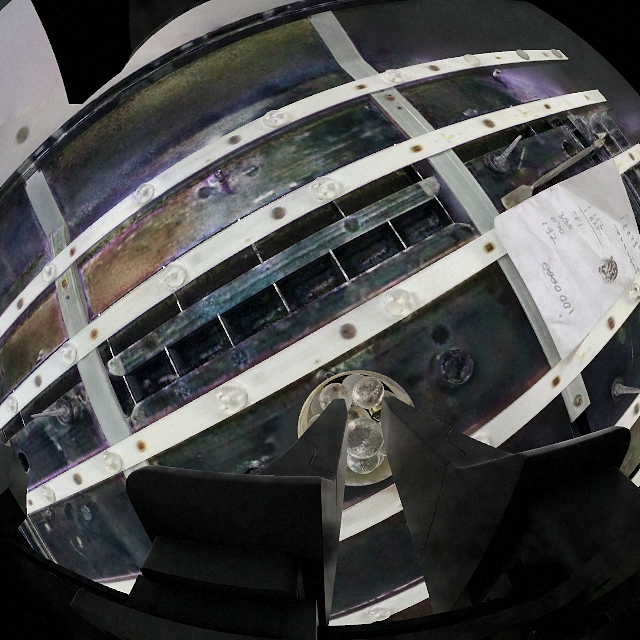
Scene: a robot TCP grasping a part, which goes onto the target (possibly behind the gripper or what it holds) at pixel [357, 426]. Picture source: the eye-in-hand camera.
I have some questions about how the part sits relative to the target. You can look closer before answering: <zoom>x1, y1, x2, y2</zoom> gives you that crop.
<zoom>310, 390, 410, 490</zoom>
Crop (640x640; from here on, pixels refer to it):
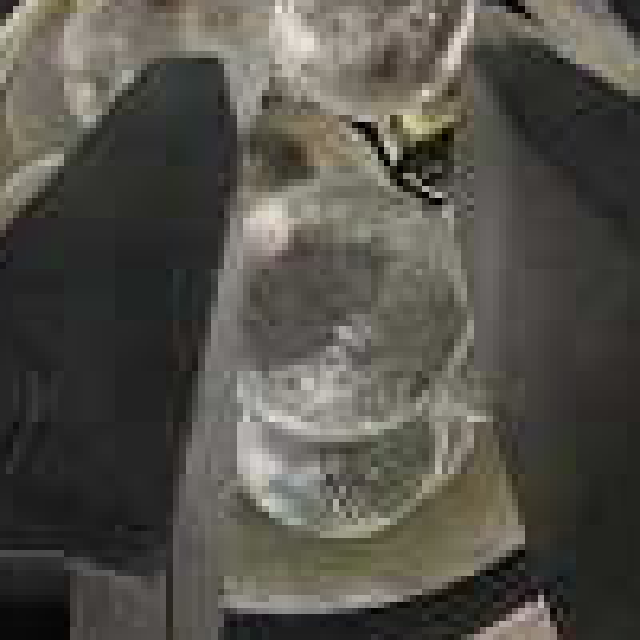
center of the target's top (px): (302, 234)
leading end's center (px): (337, 306)
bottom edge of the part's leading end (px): (334, 435)
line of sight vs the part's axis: 16.1°
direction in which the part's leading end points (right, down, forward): [0.01, 0.12, 0.99]
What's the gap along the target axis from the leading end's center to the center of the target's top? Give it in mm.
Unclear when looking along the axis: roughly 25 to 42 mm. A side view would settle it.
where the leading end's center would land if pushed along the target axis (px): (287, 188)
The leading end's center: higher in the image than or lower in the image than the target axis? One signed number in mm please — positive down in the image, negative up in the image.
-3.6
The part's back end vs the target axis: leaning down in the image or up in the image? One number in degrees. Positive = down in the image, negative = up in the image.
-0.1
